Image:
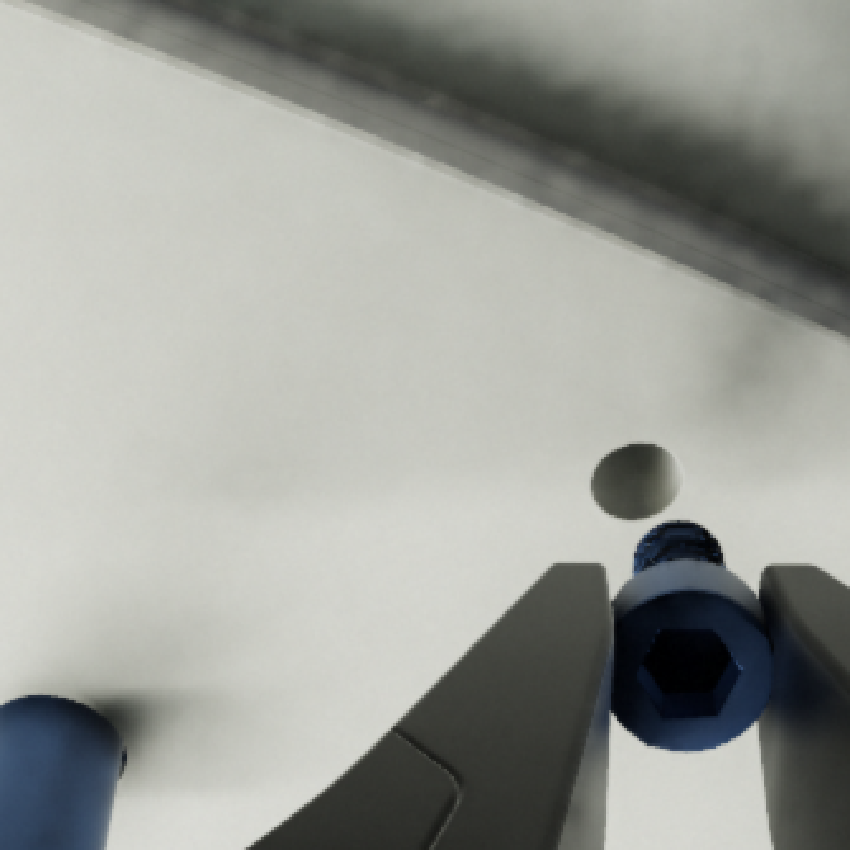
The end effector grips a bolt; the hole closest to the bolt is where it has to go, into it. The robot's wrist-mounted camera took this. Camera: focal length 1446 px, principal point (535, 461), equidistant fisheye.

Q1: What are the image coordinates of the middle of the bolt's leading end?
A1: (677, 561)

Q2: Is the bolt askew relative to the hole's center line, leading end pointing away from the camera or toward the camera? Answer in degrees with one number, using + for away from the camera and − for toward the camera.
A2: 22

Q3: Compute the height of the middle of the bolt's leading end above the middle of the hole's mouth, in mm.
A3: 14.7

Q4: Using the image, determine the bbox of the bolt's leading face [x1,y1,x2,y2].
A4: [632, 518, 722, 604]

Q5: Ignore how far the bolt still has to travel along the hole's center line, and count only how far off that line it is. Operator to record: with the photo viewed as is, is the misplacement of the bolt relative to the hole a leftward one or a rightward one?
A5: Rightward

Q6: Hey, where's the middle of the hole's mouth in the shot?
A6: (637, 482)

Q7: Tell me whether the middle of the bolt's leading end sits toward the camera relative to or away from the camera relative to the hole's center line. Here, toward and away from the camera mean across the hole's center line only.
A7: toward

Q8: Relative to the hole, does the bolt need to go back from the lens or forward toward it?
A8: Back from the lens, 0.8 mm.

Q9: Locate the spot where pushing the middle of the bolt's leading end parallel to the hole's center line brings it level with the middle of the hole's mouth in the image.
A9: (652, 471)

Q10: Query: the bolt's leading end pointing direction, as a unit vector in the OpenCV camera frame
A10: [0.07, -0.22, 0.97]

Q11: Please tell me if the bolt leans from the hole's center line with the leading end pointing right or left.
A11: right

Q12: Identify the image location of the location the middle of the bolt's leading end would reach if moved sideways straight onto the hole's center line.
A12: (661, 573)

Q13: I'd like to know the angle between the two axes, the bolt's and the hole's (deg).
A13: 23
